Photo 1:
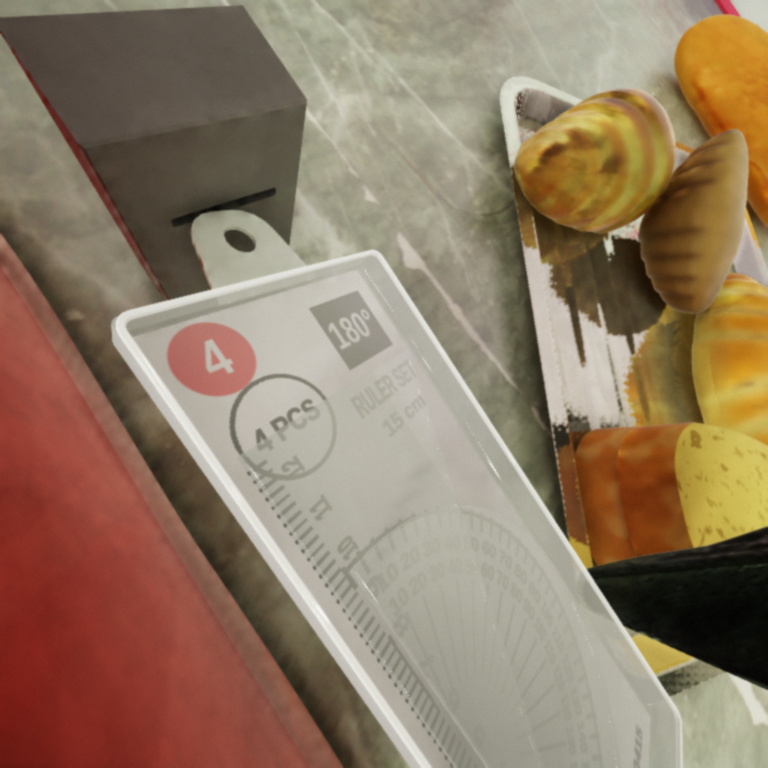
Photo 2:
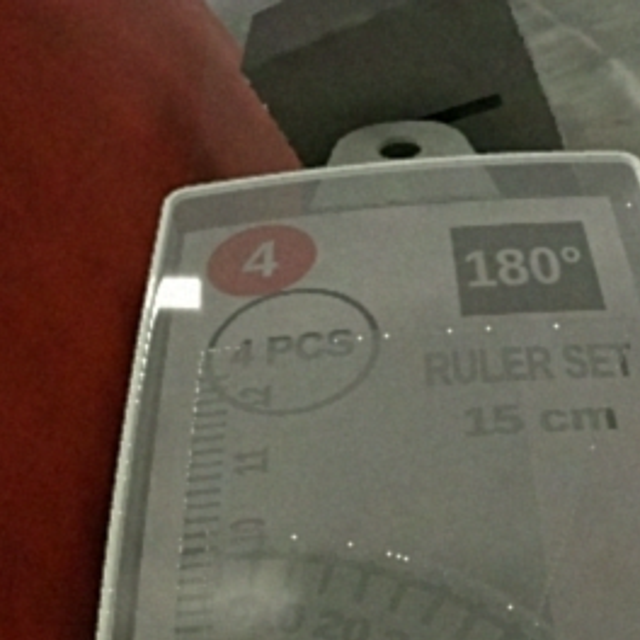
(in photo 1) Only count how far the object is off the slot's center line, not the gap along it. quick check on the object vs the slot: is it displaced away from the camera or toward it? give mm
toward the camera, 4.3 mm
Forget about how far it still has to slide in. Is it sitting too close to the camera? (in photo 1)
Yes
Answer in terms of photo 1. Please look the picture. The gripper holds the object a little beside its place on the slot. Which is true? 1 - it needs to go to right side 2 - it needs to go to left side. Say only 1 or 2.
1
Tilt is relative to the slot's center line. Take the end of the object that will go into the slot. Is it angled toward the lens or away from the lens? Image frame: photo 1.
Toward the lens
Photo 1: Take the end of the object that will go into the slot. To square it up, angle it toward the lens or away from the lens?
Away from the lens
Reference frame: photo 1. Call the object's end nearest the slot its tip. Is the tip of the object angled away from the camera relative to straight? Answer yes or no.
no
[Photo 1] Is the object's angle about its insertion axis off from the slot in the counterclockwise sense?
No.
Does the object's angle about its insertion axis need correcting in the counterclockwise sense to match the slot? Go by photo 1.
Yes.
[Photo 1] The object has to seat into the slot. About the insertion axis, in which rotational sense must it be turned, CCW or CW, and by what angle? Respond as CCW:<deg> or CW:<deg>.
CCW:18
